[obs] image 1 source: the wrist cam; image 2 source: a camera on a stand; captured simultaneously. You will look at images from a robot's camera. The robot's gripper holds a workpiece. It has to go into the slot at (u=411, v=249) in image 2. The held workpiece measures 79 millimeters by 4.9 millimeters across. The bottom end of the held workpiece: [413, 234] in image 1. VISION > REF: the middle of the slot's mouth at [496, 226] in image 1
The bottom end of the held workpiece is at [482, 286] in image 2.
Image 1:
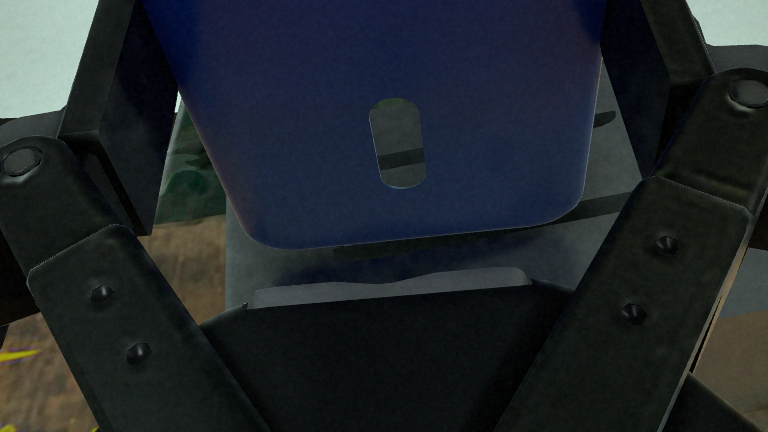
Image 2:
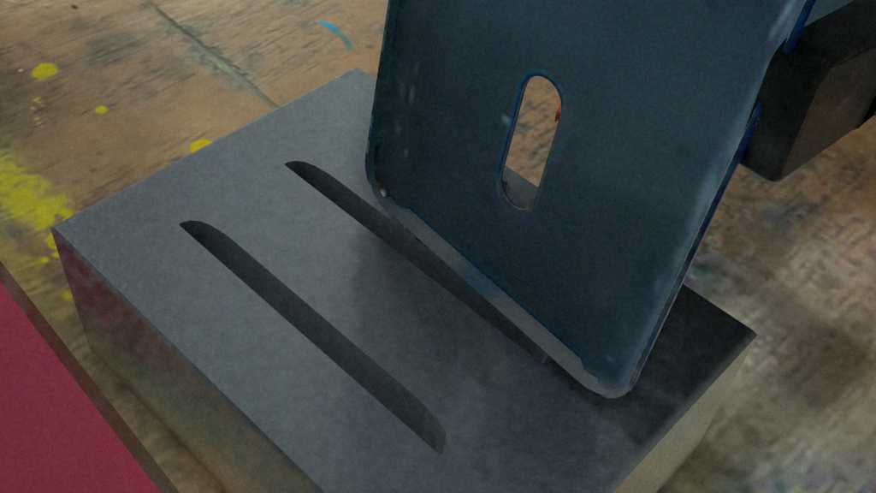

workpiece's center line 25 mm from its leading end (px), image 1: [403, 169]
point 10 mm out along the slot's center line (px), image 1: [494, 197]
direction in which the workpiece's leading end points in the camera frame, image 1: [0.12, 0.57, 0.81]
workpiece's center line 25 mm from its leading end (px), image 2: [509, 193]
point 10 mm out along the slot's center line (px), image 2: [414, 217]
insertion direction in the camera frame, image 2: [-0.08, 0.68, 0.73]
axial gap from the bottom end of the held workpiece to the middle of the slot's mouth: 3.7 mm
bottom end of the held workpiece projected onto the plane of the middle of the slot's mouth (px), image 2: [480, 298]
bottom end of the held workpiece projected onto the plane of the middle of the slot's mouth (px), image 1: [415, 244]
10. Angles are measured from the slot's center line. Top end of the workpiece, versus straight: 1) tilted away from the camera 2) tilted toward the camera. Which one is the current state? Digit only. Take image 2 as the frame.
1
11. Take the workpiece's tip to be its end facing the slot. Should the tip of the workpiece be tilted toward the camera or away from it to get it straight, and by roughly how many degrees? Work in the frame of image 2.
Away from the camera, 6.6°
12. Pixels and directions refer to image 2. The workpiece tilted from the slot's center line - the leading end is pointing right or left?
left
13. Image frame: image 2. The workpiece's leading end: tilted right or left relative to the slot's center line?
left
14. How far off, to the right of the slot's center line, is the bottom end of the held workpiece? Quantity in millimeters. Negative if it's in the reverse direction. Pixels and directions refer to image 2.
16.3
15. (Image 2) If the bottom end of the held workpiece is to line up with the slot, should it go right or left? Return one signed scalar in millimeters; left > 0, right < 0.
16.3
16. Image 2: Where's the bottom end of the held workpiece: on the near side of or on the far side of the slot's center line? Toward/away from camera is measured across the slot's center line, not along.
near side
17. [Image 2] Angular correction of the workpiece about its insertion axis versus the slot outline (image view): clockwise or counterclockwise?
counterclockwise
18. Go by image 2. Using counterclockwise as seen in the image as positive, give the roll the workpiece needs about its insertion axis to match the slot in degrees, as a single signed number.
5.9
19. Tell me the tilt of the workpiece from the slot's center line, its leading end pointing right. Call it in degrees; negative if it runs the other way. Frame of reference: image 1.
-1.1
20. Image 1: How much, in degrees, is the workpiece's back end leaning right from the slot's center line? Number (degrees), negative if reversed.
1.1
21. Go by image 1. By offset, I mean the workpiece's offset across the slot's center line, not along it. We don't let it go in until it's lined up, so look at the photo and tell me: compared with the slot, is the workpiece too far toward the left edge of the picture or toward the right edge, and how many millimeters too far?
Toward the left edge, 19.8 mm
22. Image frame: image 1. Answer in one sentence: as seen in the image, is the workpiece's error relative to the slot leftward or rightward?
Its error is leftward.
